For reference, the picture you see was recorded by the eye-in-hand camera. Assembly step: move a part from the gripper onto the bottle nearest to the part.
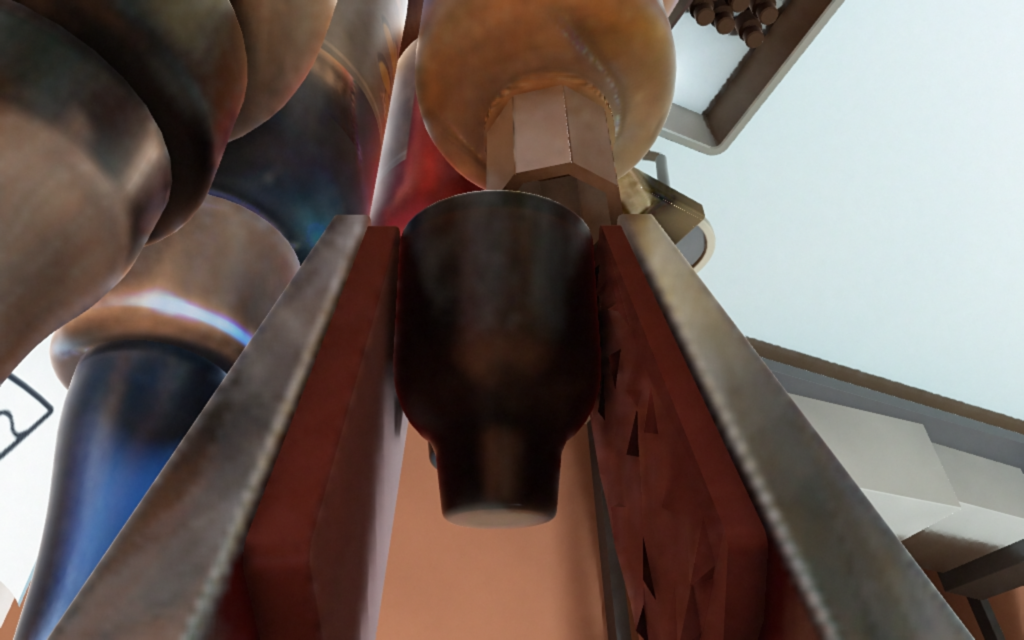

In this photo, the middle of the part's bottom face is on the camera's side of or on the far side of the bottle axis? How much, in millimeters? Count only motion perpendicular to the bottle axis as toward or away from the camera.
camera's side, 0.9 mm
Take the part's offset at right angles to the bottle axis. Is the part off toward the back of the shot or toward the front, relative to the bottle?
Toward the front
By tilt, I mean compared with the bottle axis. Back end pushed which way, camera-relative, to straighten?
Toward the camera.
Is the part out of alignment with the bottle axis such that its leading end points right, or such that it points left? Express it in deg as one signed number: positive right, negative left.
1
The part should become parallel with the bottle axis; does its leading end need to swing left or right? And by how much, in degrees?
left, 1°
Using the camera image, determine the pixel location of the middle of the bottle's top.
[556, 219]
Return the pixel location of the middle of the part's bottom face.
[496, 246]
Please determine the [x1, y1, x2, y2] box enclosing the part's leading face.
[400, 187, 592, 293]
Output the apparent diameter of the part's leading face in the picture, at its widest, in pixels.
193 px
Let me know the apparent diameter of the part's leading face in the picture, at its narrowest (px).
106 px
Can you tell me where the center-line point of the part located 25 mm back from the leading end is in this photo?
[498, 494]
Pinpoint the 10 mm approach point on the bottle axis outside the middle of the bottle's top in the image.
[561, 288]
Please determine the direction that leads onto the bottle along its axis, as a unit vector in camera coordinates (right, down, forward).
[-0.01, -0.75, 0.66]
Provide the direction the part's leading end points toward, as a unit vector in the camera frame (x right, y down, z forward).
[-0.01, -0.89, 0.45]
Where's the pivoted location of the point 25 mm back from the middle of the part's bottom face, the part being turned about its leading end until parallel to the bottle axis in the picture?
[496, 466]
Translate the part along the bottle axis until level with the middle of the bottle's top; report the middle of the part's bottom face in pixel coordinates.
[496, 216]
